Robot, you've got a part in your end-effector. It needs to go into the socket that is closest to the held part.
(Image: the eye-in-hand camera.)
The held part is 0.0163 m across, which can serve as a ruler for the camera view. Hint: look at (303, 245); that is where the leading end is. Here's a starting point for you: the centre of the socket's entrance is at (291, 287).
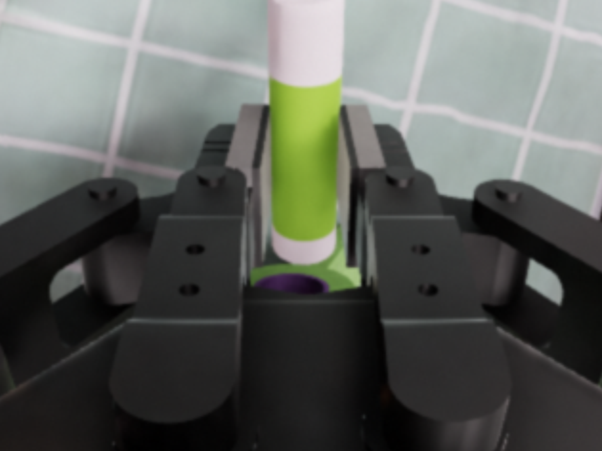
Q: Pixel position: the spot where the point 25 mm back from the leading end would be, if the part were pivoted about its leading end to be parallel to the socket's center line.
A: (304, 152)
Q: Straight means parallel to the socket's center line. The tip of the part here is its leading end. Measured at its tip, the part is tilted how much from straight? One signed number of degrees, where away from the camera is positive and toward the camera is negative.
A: +20°
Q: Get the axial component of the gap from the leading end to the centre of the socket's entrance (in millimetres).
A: 11.5
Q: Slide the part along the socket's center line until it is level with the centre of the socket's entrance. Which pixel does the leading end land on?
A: (303, 285)
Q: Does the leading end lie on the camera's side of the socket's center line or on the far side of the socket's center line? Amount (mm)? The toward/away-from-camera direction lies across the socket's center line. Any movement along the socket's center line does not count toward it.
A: 1.7 mm to the far side
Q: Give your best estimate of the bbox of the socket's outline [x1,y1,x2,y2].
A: [257, 275, 324, 301]
